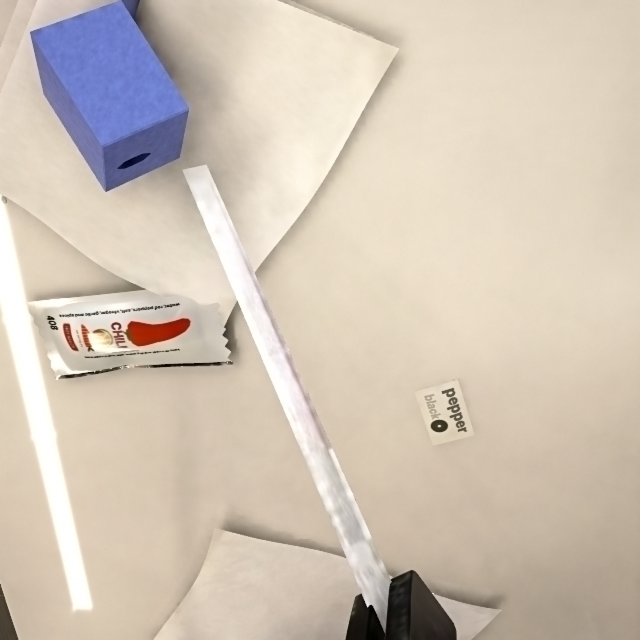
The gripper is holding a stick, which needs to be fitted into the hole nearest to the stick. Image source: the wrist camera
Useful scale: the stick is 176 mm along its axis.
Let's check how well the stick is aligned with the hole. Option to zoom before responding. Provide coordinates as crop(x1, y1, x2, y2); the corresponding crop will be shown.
crop(80, 50, 290, 260)
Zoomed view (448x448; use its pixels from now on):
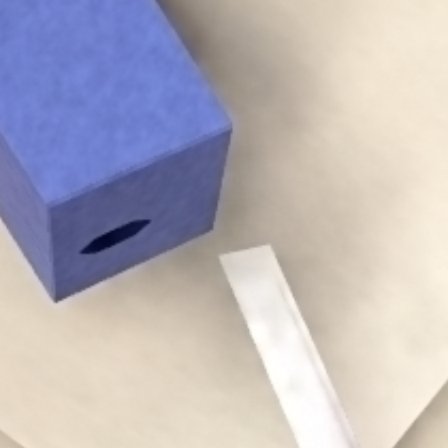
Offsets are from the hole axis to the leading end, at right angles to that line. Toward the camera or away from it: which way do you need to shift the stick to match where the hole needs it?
Toward
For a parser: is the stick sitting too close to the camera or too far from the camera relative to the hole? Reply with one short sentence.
It is too far from the camera.
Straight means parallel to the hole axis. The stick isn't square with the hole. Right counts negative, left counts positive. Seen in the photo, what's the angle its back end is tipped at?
8°
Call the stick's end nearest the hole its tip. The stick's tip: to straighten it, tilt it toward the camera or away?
Toward, by 20°.
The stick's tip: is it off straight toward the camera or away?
Away, by 20°.
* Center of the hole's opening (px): (115, 236)
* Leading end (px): (244, 250)
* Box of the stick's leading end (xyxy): [218, 243, 269, 256]
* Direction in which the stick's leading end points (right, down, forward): [-0.40, -0.84, 0.36]
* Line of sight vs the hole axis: 69°
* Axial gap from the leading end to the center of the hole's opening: 11 mm
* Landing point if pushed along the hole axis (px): (206, 191)
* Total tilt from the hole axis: 21°
